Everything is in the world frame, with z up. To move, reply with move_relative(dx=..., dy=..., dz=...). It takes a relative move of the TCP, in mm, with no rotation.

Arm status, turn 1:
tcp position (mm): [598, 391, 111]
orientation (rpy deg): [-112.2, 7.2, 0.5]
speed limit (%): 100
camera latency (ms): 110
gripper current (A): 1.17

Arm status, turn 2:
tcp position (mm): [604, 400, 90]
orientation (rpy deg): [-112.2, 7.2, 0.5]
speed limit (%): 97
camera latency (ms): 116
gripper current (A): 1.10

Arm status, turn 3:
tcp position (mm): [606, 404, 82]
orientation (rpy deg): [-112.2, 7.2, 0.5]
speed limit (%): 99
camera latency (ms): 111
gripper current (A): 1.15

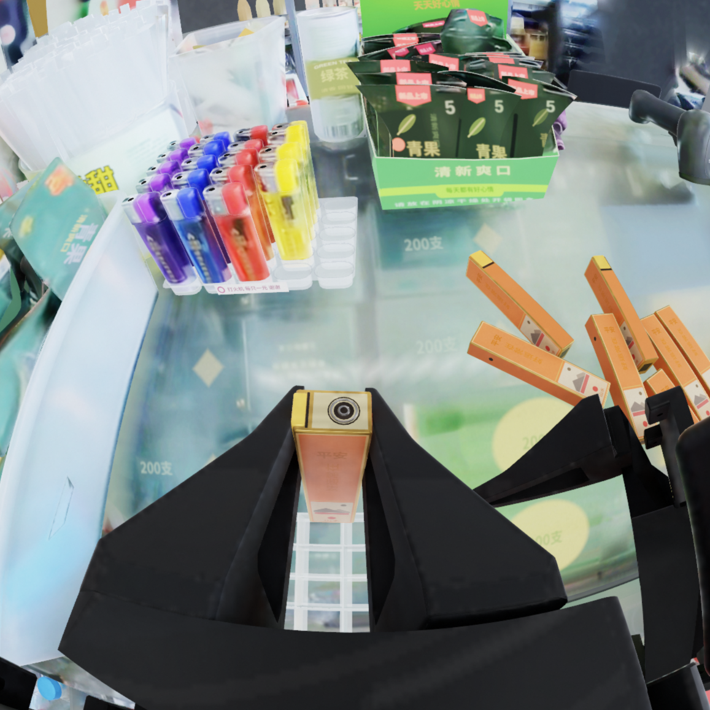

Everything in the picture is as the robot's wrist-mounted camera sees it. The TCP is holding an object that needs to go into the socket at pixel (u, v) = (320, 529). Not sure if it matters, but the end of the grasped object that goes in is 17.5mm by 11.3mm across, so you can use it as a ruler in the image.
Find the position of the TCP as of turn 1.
[598, 391, 111]
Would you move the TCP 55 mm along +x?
move_relative(dx=55, dy=0, dz=0)
